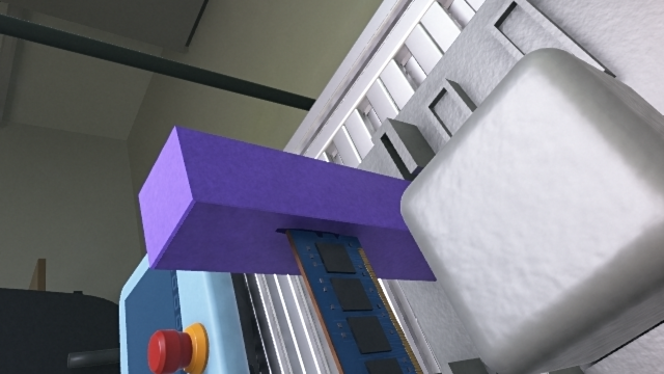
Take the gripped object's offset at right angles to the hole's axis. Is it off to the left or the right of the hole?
right
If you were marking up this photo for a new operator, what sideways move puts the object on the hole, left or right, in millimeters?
Left, 2.8 mm
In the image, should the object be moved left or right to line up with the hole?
Left
